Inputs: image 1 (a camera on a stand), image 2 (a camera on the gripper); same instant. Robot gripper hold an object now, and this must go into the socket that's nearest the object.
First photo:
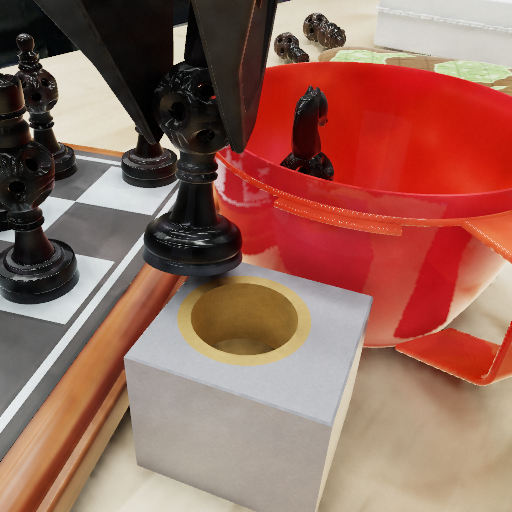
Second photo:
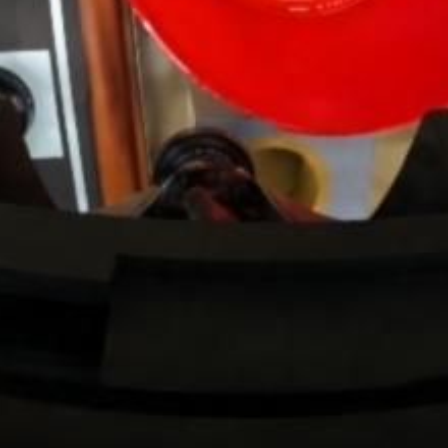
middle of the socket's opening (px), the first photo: (244, 316)
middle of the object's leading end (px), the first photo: (193, 256)
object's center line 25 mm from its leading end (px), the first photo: (196, 178)
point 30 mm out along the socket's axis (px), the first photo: (249, 231)
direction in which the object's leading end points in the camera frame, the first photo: [-0.08, 0.91, 0.40]
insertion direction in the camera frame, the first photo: [-0.05, 0.82, 0.58]
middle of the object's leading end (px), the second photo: (203, 176)
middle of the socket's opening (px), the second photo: (269, 192)
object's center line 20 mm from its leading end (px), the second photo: (206, 190)
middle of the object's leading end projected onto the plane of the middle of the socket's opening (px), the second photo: (201, 165)
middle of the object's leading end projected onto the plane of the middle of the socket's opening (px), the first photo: (193, 278)

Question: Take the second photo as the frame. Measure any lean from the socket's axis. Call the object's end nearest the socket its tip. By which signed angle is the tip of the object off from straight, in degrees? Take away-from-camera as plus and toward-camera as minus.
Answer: +11.8°

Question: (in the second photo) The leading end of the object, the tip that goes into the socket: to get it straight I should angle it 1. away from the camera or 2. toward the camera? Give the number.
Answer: 2

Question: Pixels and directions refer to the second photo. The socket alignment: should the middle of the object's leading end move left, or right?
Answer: right

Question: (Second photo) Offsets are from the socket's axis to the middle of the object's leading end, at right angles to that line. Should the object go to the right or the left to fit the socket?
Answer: It should go to the right.

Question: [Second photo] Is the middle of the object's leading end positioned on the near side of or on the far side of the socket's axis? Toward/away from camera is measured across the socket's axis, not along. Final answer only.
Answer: near side

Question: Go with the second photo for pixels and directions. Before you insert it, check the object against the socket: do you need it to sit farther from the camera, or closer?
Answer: Farther

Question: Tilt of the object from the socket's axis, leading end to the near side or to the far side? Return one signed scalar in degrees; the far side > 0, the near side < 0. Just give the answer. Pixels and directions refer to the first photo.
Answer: -11.6
